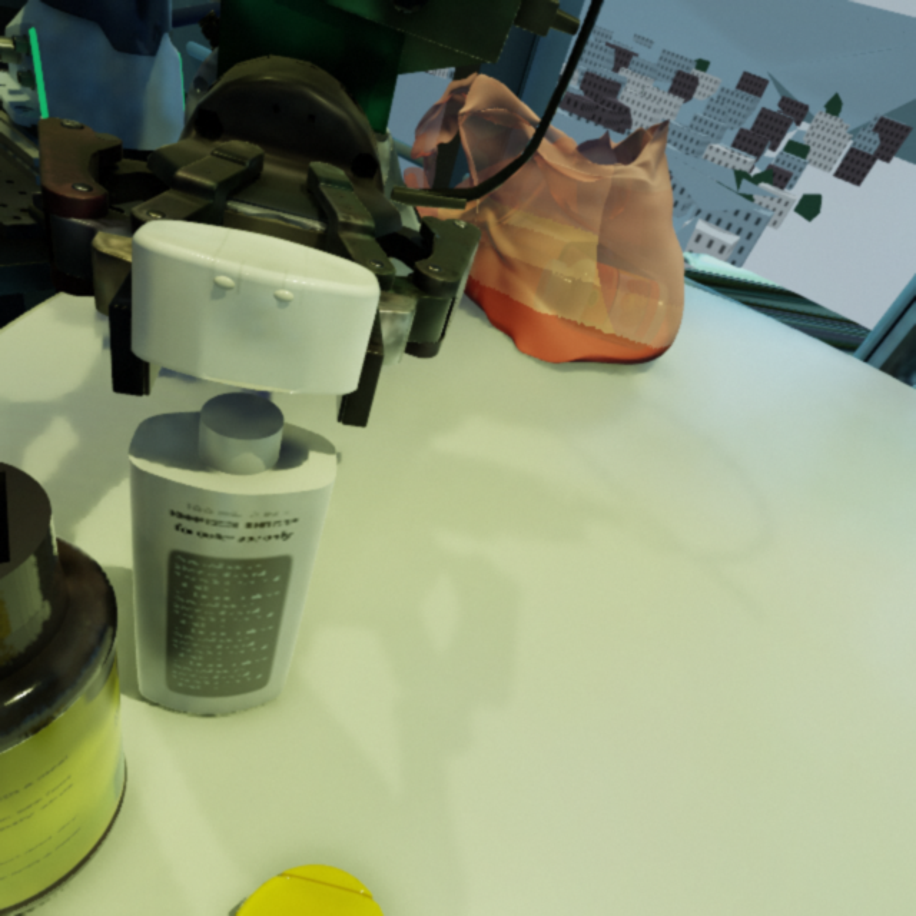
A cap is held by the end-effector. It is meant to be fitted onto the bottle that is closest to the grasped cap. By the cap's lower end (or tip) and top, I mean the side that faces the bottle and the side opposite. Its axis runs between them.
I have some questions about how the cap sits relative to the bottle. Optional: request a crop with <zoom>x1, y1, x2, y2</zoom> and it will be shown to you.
<zoom>20, 100, 410, 490</zoom>
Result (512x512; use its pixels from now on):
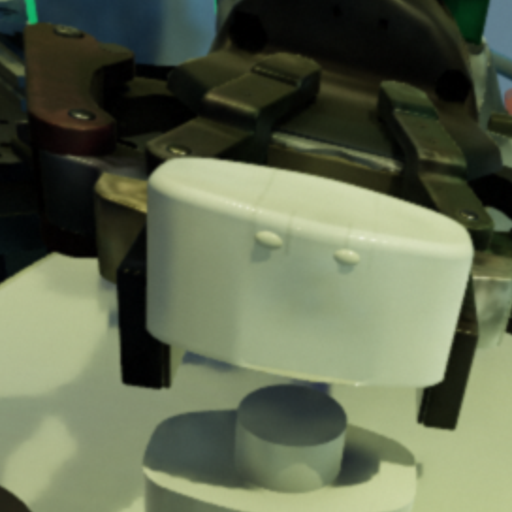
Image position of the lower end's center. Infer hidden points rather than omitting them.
(305, 340)
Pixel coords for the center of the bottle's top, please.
(293, 414)
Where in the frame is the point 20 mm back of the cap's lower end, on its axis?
(320, 221)
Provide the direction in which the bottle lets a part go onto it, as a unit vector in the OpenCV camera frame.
[-0.29, 0.76, 0.59]
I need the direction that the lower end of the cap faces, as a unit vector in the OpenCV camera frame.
[-0.27, 0.84, 0.47]
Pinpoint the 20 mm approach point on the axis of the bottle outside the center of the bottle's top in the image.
(304, 313)
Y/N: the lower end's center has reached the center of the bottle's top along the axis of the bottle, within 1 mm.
No
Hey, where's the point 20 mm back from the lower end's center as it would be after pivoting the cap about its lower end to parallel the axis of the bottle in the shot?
(317, 227)
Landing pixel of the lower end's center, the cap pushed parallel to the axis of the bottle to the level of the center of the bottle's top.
(298, 405)
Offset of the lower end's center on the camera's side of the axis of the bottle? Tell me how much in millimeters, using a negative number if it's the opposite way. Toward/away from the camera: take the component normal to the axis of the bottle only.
-2.6
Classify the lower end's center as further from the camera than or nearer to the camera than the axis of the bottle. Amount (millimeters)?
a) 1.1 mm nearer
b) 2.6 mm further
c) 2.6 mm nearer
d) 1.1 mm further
b
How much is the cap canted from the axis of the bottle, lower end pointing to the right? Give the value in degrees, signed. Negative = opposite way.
-1
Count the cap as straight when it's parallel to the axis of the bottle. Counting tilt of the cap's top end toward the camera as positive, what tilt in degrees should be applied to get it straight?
8°
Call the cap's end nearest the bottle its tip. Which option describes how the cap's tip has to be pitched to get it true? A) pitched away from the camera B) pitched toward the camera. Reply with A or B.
A
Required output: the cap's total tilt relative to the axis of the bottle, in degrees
9°
